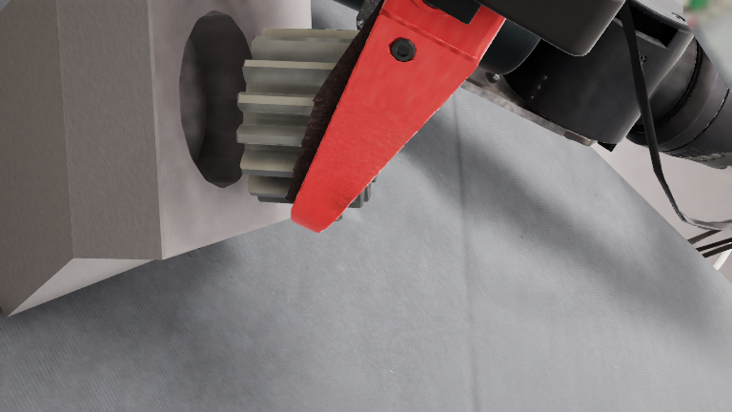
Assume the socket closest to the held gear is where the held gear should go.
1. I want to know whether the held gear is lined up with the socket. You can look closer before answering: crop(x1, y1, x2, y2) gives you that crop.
crop(100, 0, 480, 380)
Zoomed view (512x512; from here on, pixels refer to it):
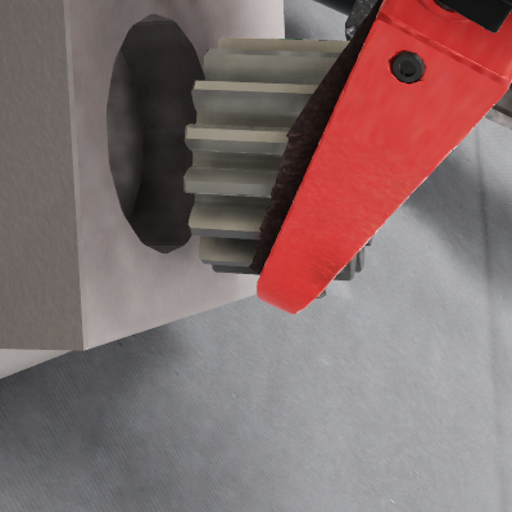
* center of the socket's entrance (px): [164, 134]
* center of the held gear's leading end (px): [221, 155]
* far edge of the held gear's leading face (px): [253, 152]
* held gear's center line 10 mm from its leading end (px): [274, 157]
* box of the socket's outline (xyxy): [107, 16, 214, 253]
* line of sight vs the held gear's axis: 72 degrees
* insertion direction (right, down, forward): [-0.95, 0.00, 0.33]
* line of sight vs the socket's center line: 63 degrees
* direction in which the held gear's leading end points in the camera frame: [-0.98, -0.06, 0.21]
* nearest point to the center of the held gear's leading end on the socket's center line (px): [213, 132]
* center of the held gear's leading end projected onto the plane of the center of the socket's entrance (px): [172, 156]
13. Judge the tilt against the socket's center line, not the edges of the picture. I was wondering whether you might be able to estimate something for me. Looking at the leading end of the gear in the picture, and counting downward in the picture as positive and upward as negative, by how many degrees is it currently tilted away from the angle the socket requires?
-4°
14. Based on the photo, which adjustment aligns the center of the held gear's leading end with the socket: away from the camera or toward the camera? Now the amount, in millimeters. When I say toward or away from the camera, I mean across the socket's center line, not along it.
toward, 3.0 mm
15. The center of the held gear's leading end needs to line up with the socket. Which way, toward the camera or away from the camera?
toward
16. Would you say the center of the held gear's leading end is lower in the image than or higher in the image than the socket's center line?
lower
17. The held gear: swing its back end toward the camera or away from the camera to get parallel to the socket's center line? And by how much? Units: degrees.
toward, 7 degrees
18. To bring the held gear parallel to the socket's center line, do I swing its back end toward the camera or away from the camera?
toward
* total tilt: 8 degrees
